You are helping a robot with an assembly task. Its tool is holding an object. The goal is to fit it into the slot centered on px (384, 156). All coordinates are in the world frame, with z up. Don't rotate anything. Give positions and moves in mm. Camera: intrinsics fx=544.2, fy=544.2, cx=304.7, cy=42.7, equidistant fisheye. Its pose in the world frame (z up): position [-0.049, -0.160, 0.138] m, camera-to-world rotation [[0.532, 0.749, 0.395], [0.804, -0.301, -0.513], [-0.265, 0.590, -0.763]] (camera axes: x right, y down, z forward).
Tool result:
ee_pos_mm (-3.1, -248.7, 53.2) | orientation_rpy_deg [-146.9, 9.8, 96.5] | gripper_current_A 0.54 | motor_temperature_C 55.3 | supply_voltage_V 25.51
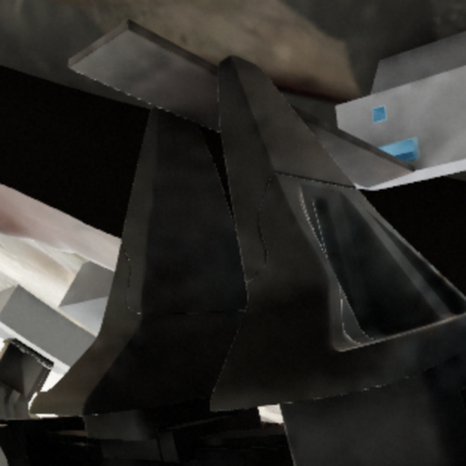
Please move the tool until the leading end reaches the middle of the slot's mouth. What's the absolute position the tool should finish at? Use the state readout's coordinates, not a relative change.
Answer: (-5.9, -251.6, 44.2)
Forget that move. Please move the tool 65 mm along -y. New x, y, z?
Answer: (-3.1, -313.7, 53.2)
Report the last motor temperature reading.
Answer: 55.3 C
